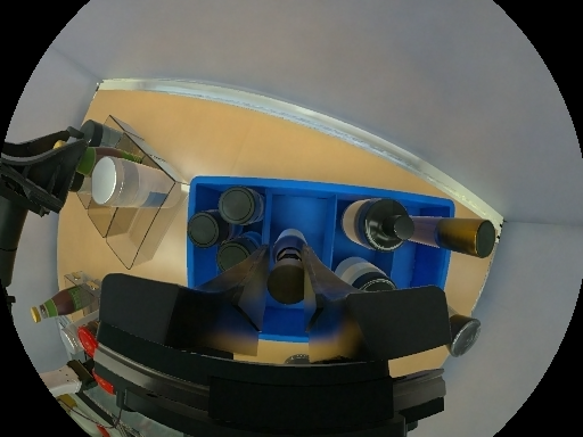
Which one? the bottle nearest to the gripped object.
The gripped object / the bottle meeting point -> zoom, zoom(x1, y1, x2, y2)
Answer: zoom(230, 210, 350, 330)
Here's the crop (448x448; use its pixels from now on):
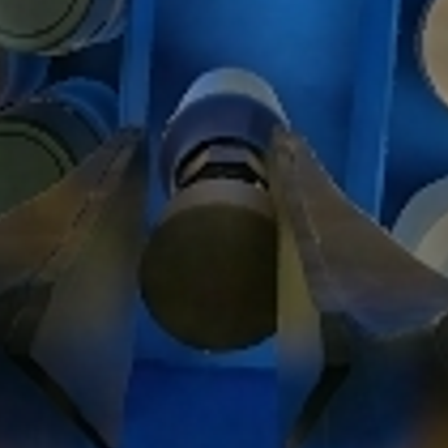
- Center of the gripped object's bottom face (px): (222, 247)
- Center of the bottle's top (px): (225, 207)
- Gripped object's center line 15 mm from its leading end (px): (220, 274)
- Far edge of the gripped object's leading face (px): (219, 313)
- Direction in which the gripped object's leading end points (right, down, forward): [0.02, -0.03, 1.00]
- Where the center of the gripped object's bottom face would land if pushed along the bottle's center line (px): (224, 223)
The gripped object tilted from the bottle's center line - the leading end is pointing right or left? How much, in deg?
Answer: Right, 0.8°
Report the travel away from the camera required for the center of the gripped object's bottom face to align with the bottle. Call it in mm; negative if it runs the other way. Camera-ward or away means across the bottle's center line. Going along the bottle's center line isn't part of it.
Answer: -3.3
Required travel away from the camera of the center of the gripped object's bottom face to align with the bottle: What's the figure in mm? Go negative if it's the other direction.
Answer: -3.3
